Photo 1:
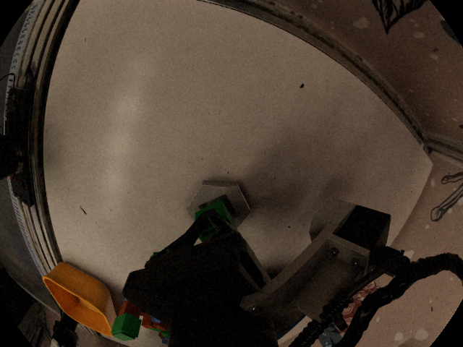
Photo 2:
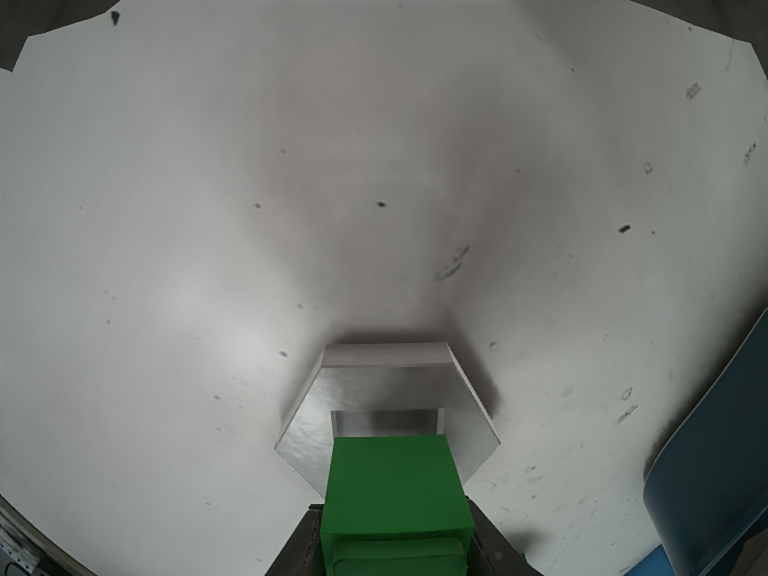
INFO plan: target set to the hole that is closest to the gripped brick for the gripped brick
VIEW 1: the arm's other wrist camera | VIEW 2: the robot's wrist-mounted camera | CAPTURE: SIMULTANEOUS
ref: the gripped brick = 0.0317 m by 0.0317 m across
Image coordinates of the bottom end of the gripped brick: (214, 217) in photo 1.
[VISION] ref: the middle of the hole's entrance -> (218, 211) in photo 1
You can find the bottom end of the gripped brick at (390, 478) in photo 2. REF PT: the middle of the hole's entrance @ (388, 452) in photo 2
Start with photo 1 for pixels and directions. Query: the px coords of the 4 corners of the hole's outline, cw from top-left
(198, 206), (225, 193), (238, 216), (212, 227)

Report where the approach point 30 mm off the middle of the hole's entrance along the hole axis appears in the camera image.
(218, 228)

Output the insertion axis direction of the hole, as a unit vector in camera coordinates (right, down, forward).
[-0.07, -0.35, 0.93]

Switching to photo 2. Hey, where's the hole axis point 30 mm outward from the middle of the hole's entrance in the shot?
(391, 528)

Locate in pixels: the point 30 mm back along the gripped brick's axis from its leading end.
(395, 551)

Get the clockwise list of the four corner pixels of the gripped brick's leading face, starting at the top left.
(334, 436), (445, 433), (439, 512), (341, 515)

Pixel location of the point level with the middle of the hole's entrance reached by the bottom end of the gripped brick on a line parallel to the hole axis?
(389, 462)

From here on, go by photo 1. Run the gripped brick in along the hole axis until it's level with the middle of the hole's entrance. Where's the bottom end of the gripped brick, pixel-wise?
(215, 213)

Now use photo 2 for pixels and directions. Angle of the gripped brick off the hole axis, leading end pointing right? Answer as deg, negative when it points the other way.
-1

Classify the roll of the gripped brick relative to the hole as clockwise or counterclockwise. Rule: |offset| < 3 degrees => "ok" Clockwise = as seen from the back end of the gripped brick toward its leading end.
ok

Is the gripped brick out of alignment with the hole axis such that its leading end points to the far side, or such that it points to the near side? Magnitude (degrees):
far side, 7 degrees

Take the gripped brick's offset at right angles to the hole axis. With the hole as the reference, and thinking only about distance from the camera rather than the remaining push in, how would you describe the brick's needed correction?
Closer to the camera

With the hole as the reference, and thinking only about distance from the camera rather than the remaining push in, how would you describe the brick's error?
Further from the camera than the target
